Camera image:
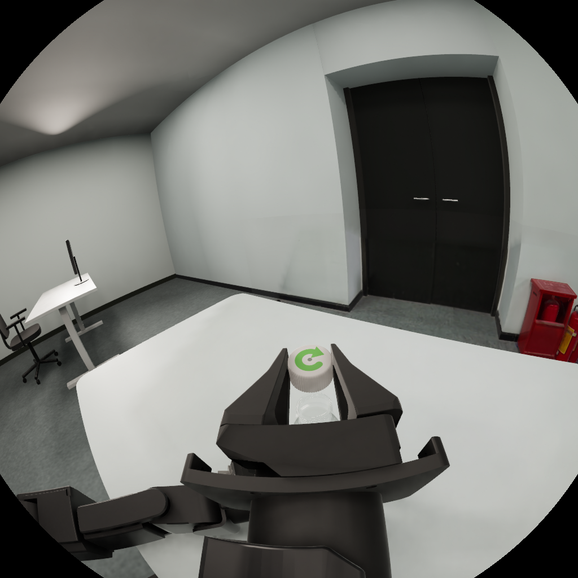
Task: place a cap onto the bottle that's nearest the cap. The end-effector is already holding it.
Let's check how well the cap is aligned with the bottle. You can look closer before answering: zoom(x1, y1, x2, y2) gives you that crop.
zoom(270, 340, 370, 440)
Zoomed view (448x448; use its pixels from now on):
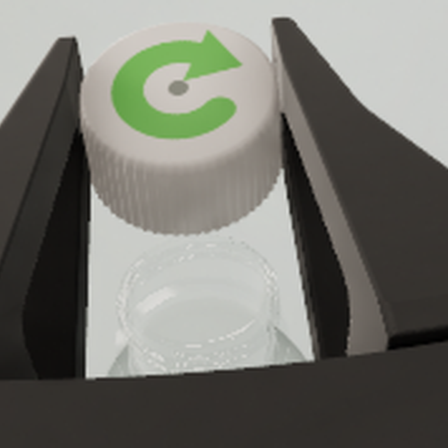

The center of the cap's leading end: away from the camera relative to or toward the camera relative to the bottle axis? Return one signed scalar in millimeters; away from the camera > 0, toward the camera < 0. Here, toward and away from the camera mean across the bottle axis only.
2.7

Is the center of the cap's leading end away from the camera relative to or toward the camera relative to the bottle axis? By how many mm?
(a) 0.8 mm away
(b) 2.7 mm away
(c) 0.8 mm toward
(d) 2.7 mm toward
b

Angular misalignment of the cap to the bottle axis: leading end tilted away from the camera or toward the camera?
away
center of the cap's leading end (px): (185, 157)
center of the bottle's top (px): (196, 287)
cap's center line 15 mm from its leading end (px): (179, 96)
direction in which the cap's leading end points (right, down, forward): [0.12, 0.86, 0.50]
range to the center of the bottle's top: 19.4 cm
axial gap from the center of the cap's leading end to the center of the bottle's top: 30.5 mm
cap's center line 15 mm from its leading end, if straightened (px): (178, 87)
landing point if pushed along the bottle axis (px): (197, 276)
